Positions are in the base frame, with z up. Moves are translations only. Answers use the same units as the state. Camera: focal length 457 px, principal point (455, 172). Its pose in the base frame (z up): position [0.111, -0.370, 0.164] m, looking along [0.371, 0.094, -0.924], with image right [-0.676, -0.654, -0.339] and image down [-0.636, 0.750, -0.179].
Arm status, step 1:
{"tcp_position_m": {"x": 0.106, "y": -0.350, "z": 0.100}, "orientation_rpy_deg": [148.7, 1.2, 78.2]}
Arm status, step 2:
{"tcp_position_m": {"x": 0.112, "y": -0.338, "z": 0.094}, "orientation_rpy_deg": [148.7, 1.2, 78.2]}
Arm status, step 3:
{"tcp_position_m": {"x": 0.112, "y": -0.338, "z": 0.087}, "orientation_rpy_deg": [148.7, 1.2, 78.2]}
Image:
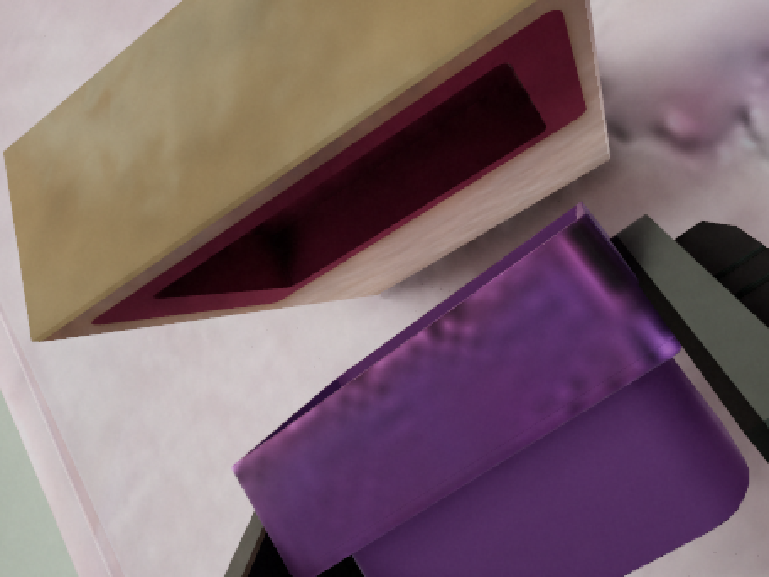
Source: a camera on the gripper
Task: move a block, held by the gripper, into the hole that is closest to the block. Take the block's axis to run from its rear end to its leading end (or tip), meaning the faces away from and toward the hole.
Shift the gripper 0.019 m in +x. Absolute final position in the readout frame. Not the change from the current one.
{"x": 0.131, "y": -0.338, "z": 0.087}
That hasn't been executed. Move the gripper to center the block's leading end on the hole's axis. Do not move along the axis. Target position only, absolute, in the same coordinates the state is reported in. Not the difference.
{"x": 0.112, "y": -0.339, "z": 0.090}
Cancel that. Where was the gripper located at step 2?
{"x": 0.112, "y": -0.338, "z": 0.094}
